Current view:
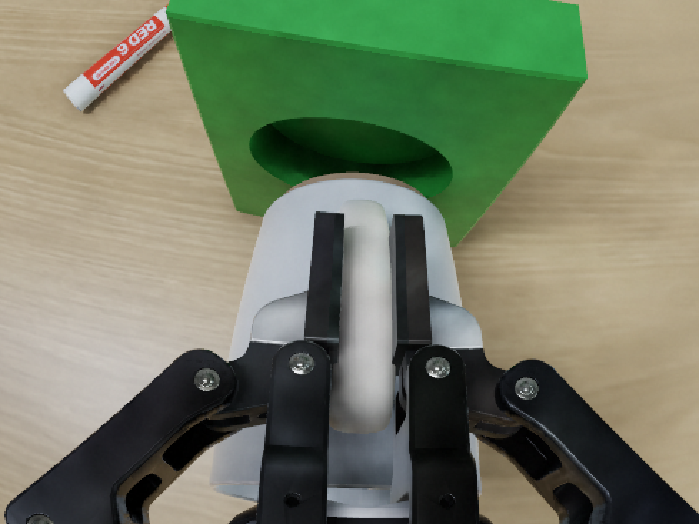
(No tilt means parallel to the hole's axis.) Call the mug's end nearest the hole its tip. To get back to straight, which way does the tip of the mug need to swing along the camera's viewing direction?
Toward the camera
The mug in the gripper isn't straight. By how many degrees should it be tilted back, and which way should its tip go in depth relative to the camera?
17°, tip toward the camera
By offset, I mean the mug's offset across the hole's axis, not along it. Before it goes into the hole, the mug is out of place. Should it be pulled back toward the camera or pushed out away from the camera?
Pulled back
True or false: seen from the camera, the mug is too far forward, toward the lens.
False
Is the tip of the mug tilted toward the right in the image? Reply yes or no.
no
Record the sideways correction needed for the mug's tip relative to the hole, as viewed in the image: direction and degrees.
Right, 6°
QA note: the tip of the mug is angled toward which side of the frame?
Left
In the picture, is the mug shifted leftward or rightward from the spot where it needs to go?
It's shifted rightward.
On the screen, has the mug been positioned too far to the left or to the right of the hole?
It has been positioned too far to the right.
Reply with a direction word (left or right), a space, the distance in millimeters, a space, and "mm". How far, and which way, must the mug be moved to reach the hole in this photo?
left 5.7 mm
